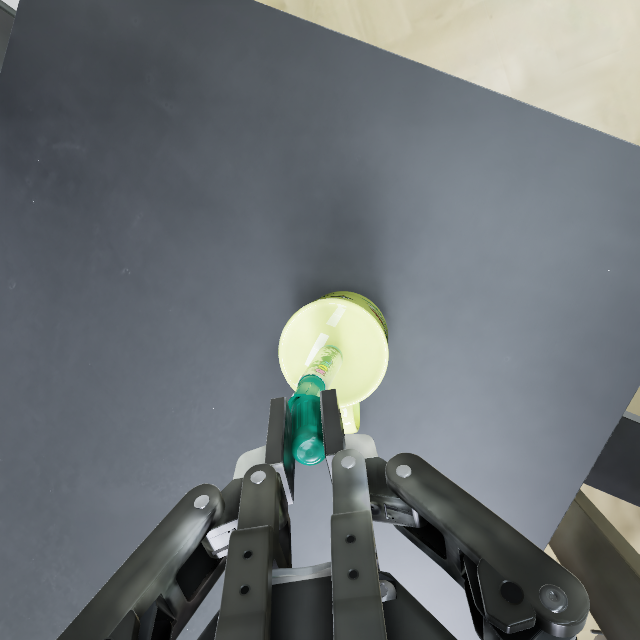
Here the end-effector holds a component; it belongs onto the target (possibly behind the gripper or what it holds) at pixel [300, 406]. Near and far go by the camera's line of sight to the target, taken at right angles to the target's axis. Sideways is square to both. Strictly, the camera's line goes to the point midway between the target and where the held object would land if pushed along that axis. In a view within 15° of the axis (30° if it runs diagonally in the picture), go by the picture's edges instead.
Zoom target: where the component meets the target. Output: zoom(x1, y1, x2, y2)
zoom(260, 370, 370, 480)
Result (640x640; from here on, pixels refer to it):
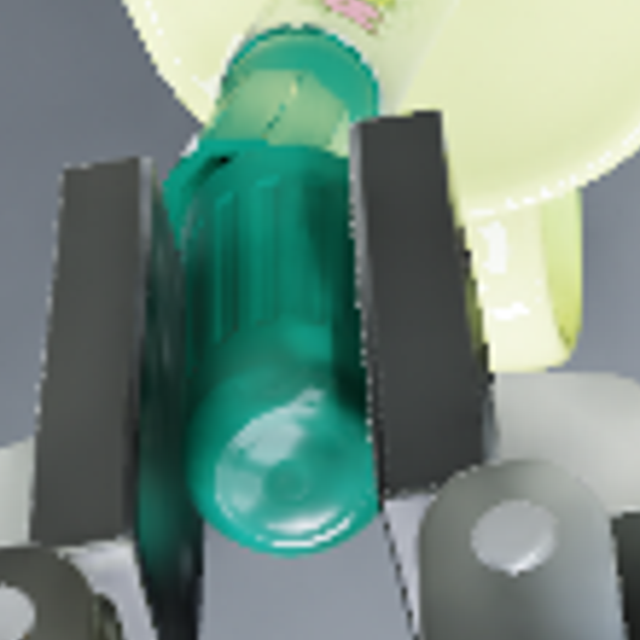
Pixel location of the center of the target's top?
x=237, y=209
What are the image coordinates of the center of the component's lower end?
x=291, y=239
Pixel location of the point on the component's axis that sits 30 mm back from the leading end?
x=291, y=452
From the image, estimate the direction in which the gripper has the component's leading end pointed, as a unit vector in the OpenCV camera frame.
[-0.02, -0.27, 0.96]
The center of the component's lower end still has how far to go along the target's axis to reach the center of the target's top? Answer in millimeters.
6.6 mm
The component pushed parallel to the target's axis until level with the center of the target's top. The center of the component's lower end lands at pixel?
x=304, y=213
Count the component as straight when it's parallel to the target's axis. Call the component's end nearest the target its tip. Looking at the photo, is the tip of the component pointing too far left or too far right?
It's pointing too far left.
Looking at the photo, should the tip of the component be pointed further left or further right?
It should be pointed further right.
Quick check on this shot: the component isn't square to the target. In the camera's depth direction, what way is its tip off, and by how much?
Toward the camera, 4°
